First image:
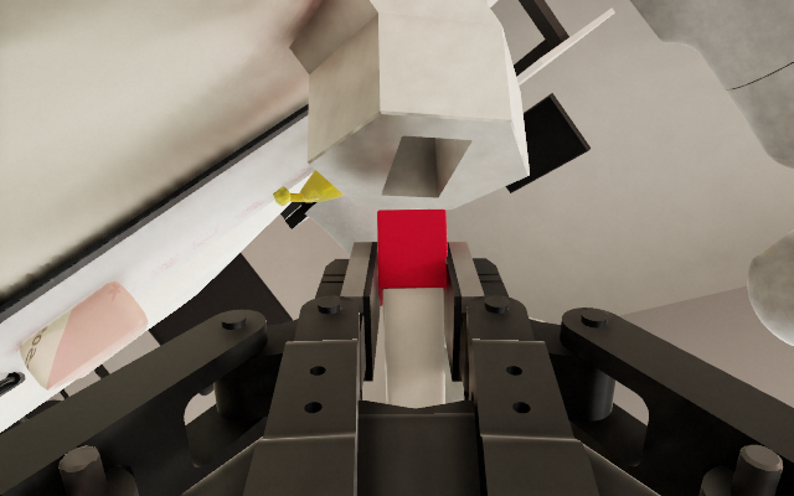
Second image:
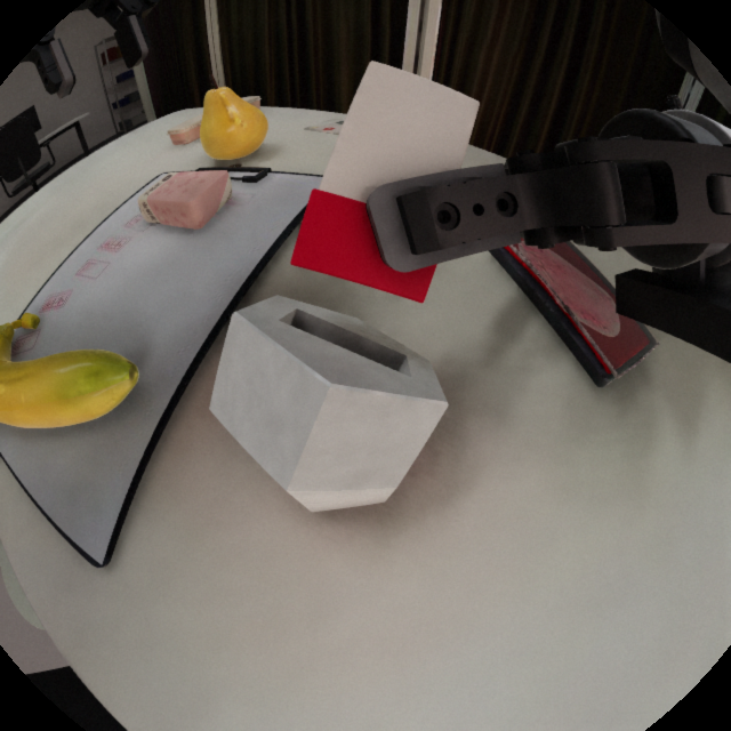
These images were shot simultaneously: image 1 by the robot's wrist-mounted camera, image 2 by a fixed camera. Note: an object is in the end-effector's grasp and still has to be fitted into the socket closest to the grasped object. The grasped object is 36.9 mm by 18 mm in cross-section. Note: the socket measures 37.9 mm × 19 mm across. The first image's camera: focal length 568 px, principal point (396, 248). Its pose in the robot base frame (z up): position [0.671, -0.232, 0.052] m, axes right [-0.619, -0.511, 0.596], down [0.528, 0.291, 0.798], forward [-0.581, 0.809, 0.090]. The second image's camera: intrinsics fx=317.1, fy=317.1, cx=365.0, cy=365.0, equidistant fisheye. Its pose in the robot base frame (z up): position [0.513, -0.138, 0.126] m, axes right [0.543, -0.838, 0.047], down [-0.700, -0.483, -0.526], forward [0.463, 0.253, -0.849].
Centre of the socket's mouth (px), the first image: (422, 170)
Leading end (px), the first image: (408, 227)
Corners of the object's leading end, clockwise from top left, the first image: (376, 209), (446, 208), (433, 241), (377, 242)
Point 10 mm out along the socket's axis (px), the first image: (423, 201)
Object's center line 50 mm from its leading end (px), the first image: (413, 405)
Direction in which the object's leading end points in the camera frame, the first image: [-0.02, -0.97, 0.22]
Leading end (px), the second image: (356, 279)
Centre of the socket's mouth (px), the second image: (348, 339)
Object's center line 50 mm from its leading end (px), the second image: (409, 122)
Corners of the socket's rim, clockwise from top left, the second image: (278, 320), (296, 308), (406, 355), (411, 377)
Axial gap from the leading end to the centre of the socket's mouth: 16.1 mm
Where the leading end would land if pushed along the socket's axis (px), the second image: (335, 329)
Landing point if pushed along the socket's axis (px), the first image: (406, 177)
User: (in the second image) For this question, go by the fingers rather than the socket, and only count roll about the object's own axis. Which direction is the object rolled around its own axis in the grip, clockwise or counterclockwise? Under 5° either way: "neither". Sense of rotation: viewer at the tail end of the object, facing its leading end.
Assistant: neither
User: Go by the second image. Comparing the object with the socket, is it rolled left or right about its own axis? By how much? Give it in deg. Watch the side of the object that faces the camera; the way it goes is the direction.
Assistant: Right, 8°
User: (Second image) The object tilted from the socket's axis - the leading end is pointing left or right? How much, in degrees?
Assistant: Right, 6°
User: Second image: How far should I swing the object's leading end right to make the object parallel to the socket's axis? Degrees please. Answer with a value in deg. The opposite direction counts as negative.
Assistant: -6
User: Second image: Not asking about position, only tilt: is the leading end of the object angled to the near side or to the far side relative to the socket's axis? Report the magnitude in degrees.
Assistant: Far side, 1°
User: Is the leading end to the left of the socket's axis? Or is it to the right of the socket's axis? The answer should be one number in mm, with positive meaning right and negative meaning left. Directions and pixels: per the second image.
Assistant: -4.8
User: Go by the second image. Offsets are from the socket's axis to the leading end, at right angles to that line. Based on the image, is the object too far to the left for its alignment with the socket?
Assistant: Yes
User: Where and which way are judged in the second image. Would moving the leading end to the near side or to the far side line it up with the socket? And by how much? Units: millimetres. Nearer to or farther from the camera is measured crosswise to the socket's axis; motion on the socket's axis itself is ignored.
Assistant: Near side, 4.0 mm
